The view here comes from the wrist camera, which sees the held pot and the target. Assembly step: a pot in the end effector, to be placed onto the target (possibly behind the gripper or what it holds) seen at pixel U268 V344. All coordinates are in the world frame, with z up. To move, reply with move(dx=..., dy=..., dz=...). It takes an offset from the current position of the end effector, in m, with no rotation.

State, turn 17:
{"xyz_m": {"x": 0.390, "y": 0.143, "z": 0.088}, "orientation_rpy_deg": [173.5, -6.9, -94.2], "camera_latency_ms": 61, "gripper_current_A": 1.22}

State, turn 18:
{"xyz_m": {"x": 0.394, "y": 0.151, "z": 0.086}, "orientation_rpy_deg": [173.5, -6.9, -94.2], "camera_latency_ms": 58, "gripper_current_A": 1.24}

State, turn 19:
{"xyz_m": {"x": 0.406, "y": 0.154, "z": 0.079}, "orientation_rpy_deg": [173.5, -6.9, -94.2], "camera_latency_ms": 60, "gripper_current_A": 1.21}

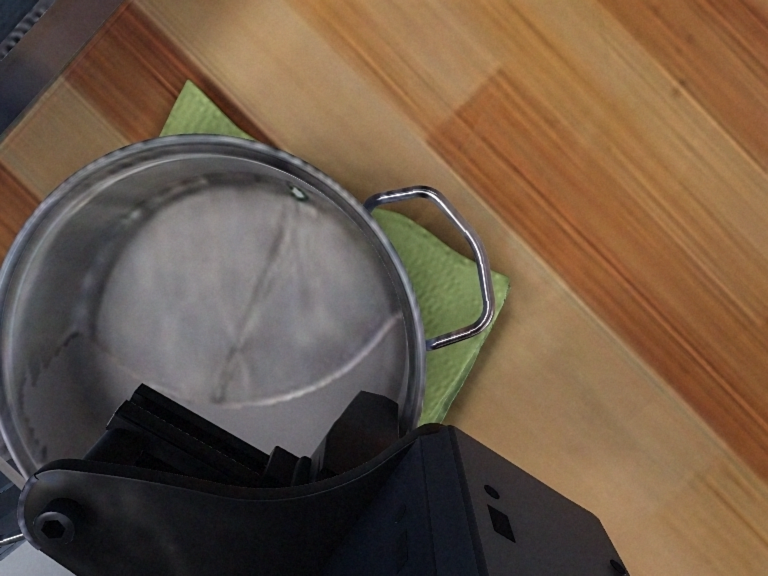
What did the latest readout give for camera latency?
60 ms

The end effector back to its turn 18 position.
move(dx=-0.012, dy=-0.003, dz=0.007)
